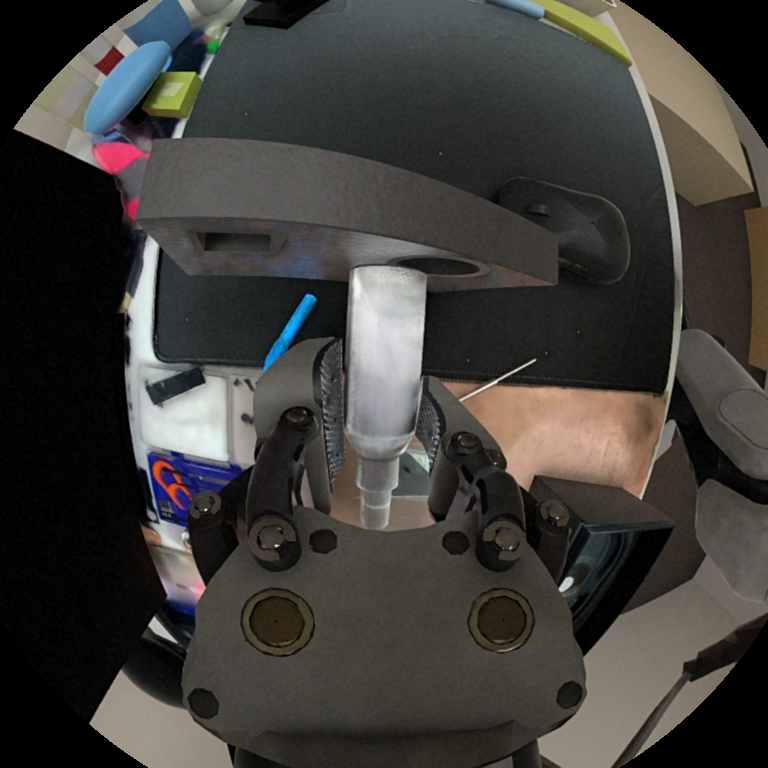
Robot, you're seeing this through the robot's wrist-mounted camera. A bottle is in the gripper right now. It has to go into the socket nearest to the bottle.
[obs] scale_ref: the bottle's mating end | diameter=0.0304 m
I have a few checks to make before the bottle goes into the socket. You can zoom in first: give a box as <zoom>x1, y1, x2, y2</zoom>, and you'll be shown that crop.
<zoom>250, 200, 560, 510</zoom>
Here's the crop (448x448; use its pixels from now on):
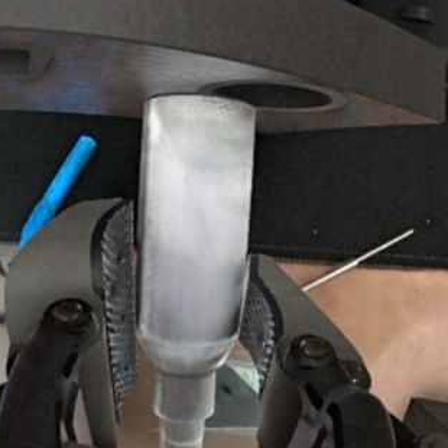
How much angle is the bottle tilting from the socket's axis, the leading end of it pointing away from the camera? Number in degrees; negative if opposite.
0
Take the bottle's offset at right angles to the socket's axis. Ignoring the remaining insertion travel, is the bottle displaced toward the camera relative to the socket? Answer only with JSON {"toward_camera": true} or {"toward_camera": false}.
{"toward_camera": false}
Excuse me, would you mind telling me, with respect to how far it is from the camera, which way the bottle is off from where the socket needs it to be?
Too far from the camera
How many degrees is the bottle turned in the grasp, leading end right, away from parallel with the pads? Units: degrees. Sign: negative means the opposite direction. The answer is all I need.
+1
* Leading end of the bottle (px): (199, 98)
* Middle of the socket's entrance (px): (271, 97)
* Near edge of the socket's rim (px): (278, 83)
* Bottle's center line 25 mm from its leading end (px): (194, 187)
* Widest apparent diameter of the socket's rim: 122 px
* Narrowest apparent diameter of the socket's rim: 25 px
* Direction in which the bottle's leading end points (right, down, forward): [0.06, -0.98, -0.18]
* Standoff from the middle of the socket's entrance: 0.3 mm
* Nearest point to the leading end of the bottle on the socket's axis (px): (271, 98)
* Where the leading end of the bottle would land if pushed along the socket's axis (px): (200, 97)
